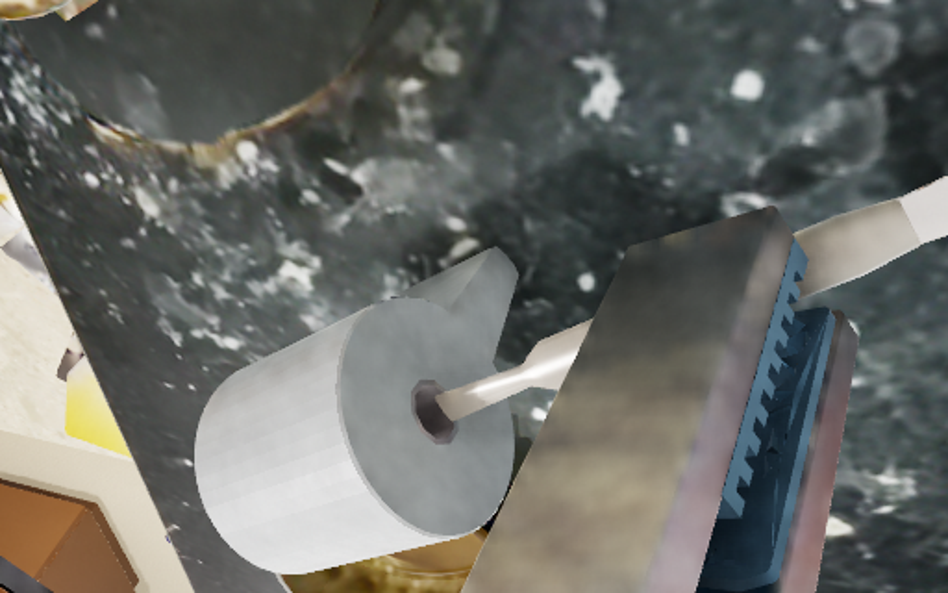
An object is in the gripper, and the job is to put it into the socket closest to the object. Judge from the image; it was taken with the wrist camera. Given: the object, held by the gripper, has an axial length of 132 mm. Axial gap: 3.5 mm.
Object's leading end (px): (443,408)
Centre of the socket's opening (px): (435,411)
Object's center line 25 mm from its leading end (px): (560,361)
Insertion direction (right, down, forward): [-0.73, 0.33, 0.60]
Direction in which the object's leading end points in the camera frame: [-0.78, 0.37, 0.51]
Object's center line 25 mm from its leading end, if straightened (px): (555,368)
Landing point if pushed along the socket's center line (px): (429,413)
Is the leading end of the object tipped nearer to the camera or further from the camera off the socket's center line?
Nearer
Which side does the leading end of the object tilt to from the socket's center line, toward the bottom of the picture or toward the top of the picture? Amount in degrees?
2° down
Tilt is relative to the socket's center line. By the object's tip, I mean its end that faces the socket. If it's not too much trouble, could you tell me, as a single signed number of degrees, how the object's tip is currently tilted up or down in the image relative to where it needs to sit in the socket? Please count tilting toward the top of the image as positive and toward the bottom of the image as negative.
-2°
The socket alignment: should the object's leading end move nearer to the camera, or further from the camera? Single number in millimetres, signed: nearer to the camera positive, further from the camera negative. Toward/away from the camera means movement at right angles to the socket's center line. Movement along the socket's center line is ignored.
-2
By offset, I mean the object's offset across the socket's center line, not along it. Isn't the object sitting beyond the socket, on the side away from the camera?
No
